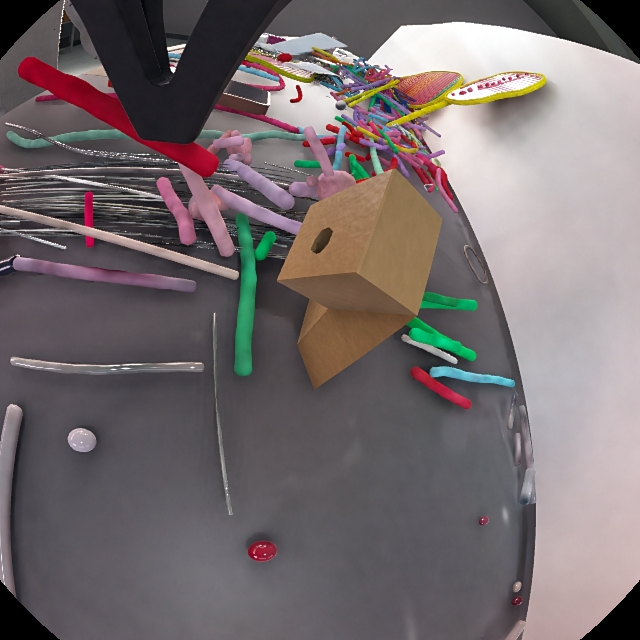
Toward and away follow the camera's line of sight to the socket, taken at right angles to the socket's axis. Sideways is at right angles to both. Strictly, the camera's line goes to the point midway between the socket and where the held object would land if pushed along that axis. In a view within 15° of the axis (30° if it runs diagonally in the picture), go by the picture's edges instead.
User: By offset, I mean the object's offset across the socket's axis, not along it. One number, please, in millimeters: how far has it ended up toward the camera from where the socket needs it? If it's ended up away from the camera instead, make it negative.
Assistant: -2 mm
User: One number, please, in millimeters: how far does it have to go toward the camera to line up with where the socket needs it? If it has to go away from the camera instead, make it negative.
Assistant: +2 mm
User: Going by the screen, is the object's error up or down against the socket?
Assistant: The error is up on the screen.
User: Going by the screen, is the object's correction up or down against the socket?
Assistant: The correction is down on the screen.
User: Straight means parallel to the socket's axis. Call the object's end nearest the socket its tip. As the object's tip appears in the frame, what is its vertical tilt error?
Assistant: Tip tilted down
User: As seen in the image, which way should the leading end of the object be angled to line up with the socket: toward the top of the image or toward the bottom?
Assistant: top
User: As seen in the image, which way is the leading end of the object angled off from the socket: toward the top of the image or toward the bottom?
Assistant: bottom
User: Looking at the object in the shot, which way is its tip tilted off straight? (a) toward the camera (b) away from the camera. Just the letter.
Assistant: b
